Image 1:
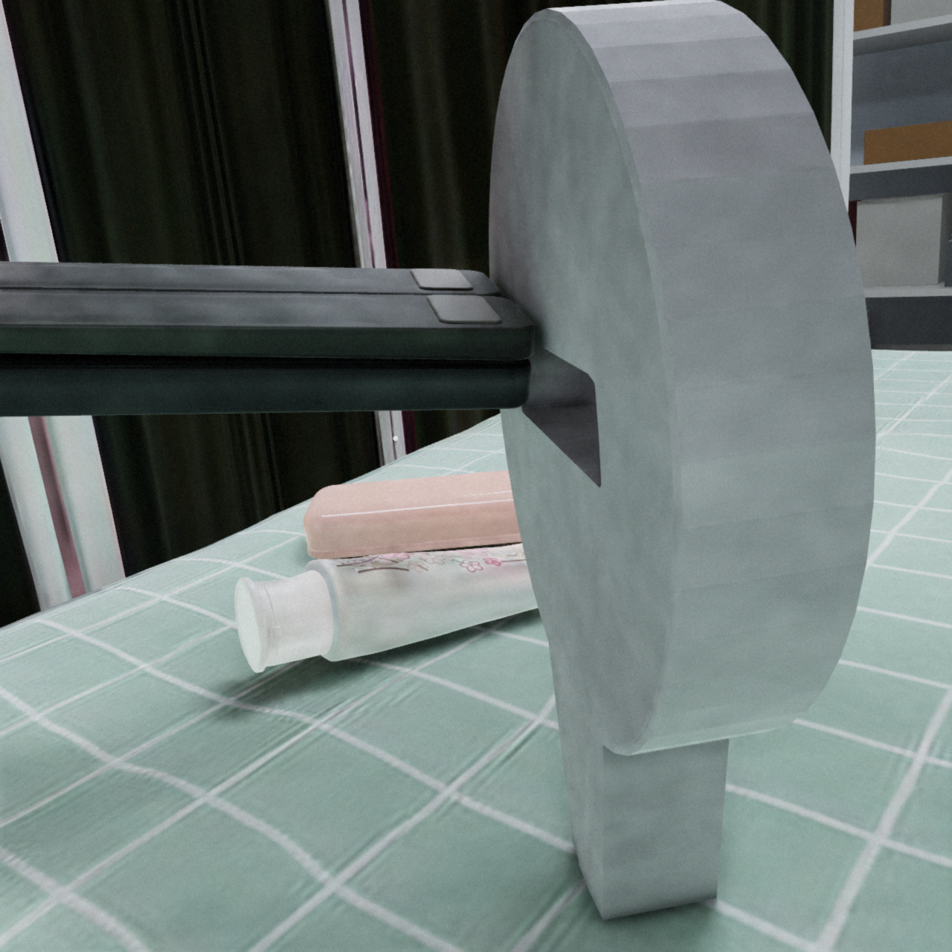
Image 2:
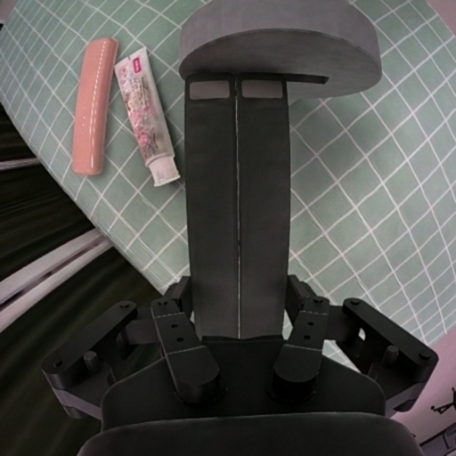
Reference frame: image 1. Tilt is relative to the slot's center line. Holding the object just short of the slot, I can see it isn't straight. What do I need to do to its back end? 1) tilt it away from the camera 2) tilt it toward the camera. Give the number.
1

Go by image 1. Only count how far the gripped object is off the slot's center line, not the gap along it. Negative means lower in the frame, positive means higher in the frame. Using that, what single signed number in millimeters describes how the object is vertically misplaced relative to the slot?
+14 mm

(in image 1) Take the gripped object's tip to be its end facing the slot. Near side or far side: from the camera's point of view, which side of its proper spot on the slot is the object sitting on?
Far side

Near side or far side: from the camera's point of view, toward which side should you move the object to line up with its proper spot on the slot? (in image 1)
Near side

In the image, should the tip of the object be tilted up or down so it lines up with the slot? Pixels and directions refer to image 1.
up

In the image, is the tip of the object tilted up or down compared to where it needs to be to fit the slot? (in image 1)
down

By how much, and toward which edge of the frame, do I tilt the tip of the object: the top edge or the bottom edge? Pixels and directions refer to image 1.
6.4° toward the top edge
